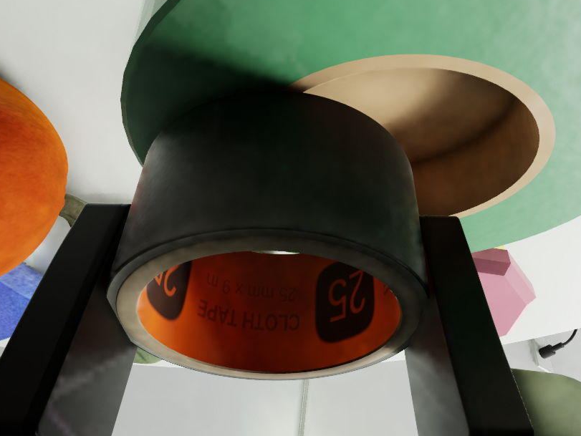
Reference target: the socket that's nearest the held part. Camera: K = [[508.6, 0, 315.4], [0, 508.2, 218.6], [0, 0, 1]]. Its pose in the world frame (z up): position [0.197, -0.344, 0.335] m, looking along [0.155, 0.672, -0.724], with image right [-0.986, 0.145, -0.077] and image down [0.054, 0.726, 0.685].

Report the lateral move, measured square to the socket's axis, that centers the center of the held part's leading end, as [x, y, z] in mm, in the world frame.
[-20.0, -0.6, 0.2]
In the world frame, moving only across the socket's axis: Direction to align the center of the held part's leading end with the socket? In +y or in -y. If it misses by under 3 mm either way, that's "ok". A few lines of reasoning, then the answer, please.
Move right ≈ 19.7 mm, along [-0.99, 0.12, -0.04]
Move away from the camera ≈ -3.3 mm, along [0.13, 0.93, -0.33]
y: 19.7 × 0.12 + -3.3 × 0.93 = -0.7 mm
=> ok
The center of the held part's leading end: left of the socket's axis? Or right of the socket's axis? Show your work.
Leading end at [279, 194], socket at [392, 164]
Gap along the axis ≈ 4.3 mm
Pushed straight in, it lands at [281, 173]
Its miss has a component of 111.0 px left
Scale that way ≈ 5.63 px/mm
Offset = 111.0 / 5.63 = 19.7 mm
=> left
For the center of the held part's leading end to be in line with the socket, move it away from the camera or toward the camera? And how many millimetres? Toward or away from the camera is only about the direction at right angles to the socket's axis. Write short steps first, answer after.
Leading end at [279, 194], socket at [392, 164]
Gap along the axis ≈ 4.3 mm
Pushed straight in, it lands at [281, 173]
Its miss has a component of 10.2 px away from the camera
Scale that way ≈ 3.08 px/mm
Offset = 10.2 / 3.08 = 3.3 mm
=> toward, 3.3 mm
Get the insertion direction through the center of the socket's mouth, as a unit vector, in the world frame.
[0.00, -0.33, -0.94]
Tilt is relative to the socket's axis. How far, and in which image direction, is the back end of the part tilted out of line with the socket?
2° to the right
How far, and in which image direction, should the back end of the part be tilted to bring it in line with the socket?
2° to the left
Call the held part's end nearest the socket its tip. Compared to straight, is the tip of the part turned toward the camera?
No
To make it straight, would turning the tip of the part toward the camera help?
Yes
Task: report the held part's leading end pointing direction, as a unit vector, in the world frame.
[0.06, -0.15, -0.99]
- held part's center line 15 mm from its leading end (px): [276, 264]
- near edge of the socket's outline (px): [410, 63]
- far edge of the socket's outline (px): [381, 225]
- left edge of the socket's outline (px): [256, 163]
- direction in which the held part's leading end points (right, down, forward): [0.00, -0.78, 0.62]
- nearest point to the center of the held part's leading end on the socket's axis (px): [393, 185]
